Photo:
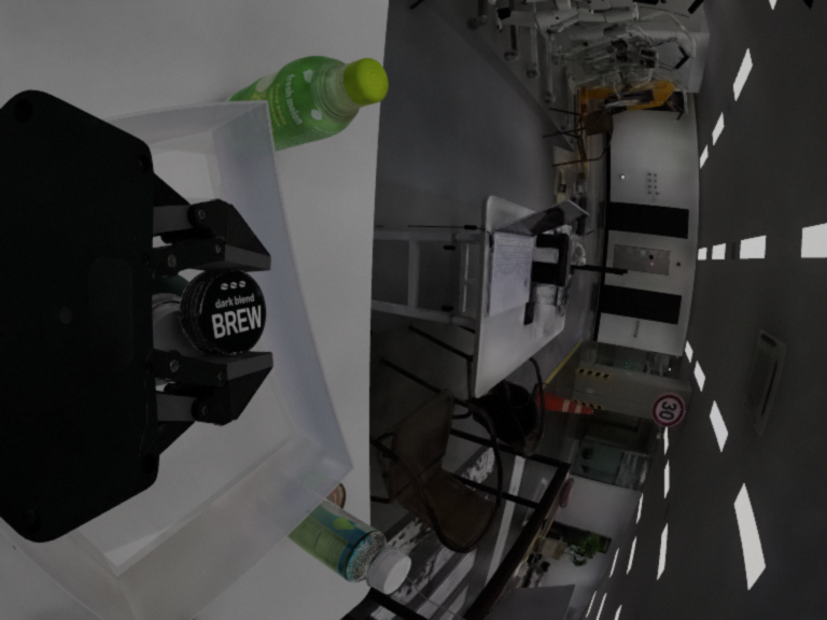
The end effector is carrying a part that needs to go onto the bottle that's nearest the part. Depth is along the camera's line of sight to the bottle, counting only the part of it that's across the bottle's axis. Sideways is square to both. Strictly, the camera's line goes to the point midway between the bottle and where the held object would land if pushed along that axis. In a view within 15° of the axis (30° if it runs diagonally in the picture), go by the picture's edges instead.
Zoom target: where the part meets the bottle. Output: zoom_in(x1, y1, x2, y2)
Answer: zoom_in(90, 150, 320, 380)
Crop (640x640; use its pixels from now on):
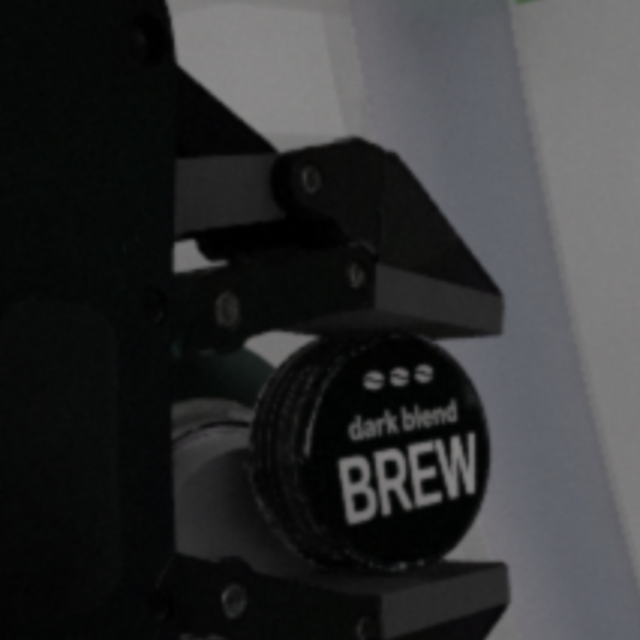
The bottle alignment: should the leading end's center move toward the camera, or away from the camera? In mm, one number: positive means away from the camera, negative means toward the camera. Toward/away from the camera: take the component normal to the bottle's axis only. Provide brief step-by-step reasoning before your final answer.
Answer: Leading end at [344, 453], bottle at [252, 548]
Gap along the axis ≈ 7.6 mm
Pushed straight on, it lands at [325, 446]
Its miss has a component of 25.6 px away from the camera
Scale that way ≈ 5.24 px/mm
Offset = 25.6 / 5.24 = 4.9 mm
Final answer: -4.9
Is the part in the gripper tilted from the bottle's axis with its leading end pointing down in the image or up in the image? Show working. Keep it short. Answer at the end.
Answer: Leading end at [344, 453]
10 mm back along its center line: [376, 452]
If it were straight, that would be at [370, 462]
The difference has a component of 12.4 px up in the image
At about 6.35 px/mm, that's 12.4 / 6.35 = 2.0 mm
Its back end leans asin(2.0 / 10) = 12° that way, so its leading end points down in the image
Final answer: down
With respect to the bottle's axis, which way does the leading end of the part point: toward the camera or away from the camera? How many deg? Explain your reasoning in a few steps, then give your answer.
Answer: Leading end at [344, 453]
10 mm back along its center line: [376, 452]
If it were straight, that would be at [370, 462]
The difference has a component of 1.6 px away from the camera
At about 5.5 px/mm, that's 1.6 / 5.5 = 0.3 mm
Its back end leans asin(0.3 / 10) = 2° that way, so its leading end points toward the camera
Final answer: toward, 2 degrees
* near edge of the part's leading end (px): [253, 401]
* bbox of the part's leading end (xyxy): [244, 337, 433, 569]
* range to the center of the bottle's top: 18.1 cm
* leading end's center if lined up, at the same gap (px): [268, 558]
